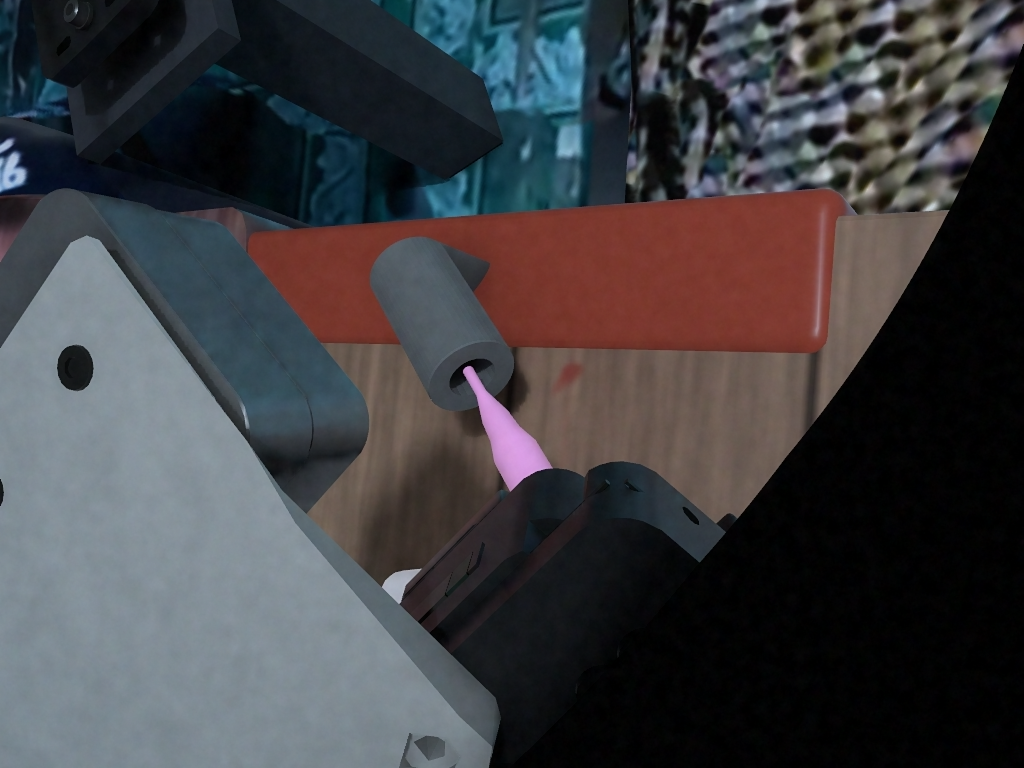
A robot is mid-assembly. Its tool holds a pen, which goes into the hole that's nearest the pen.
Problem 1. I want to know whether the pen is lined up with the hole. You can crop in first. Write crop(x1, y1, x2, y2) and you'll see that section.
crop(390, 310, 580, 500)
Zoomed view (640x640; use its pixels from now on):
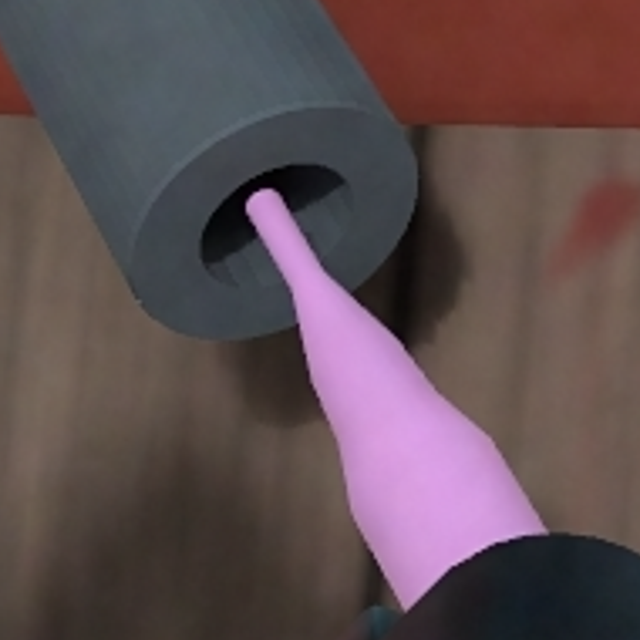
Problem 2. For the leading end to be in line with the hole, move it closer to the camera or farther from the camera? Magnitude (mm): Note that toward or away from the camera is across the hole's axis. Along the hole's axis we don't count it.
Farther, 6 mm
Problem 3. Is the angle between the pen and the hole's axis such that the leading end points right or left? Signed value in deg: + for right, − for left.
+0.4
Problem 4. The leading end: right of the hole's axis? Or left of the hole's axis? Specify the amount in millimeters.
0 mm
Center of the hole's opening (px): (277,226)
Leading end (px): (262,203)
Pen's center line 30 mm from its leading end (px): (423,480)
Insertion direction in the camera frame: [-0.42, -0.66, 0.62]
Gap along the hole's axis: 2 mm
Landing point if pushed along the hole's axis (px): (251,183)
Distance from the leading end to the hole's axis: 6 mm
